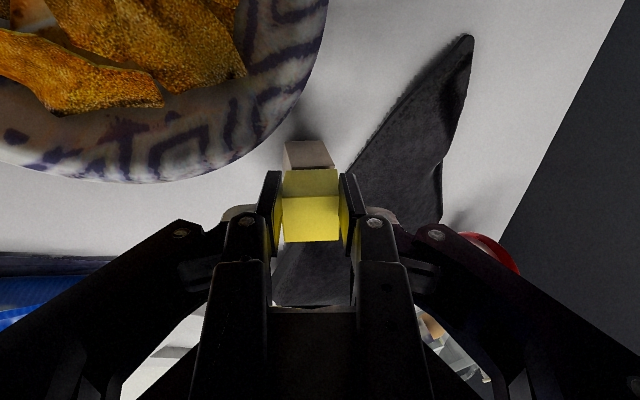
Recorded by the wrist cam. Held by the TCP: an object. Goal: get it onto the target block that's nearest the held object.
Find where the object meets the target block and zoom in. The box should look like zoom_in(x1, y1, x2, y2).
zoom_in(270, 160, 370, 260)
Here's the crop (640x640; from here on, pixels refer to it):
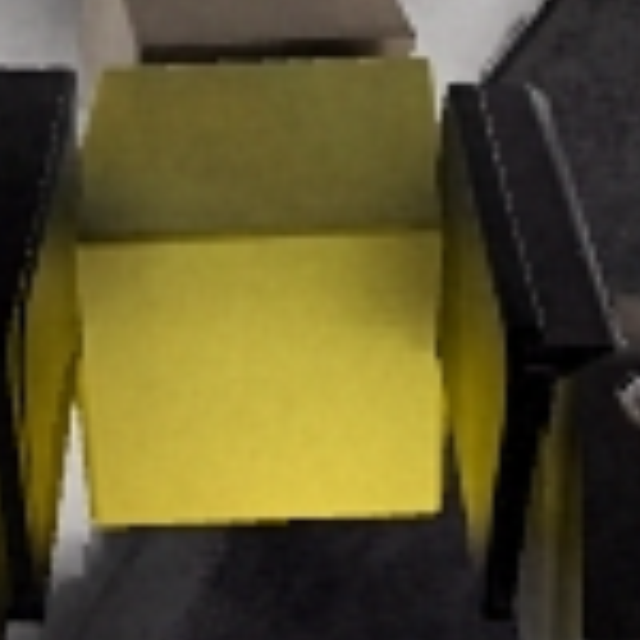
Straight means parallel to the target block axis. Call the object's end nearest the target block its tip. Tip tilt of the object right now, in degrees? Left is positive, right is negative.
-11°
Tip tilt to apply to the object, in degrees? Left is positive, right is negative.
+11°
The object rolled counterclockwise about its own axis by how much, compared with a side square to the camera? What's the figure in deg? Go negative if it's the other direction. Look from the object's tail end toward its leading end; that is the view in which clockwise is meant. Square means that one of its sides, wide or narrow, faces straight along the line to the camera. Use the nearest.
1
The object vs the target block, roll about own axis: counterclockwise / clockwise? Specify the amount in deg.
Counterclockwise, 8 degrees
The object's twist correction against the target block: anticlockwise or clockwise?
The twist correction is clockwise.
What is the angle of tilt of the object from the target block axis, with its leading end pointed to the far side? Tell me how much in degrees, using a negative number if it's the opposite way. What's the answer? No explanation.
15
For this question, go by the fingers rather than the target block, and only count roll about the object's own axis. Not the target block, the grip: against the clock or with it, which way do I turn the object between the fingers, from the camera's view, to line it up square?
with
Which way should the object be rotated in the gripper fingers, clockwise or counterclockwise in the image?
Clockwise
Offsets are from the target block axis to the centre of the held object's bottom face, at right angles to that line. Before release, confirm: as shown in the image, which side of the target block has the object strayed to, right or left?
Left
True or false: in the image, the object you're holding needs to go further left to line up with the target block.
False
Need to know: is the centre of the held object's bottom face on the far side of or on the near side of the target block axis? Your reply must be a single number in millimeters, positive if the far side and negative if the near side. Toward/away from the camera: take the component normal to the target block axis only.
1.0
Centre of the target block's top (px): (268, 133)
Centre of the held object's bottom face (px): (268, 198)
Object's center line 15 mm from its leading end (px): (271, 289)
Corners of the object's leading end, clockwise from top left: (94, 63), (431, 52), (425, 319), (122, 330)
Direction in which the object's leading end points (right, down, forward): [-0.04, -0.55, 0.83]
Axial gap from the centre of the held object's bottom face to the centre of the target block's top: 7.1 mm
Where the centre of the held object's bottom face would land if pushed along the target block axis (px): (249, 150)
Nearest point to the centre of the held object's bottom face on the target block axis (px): (288, 181)
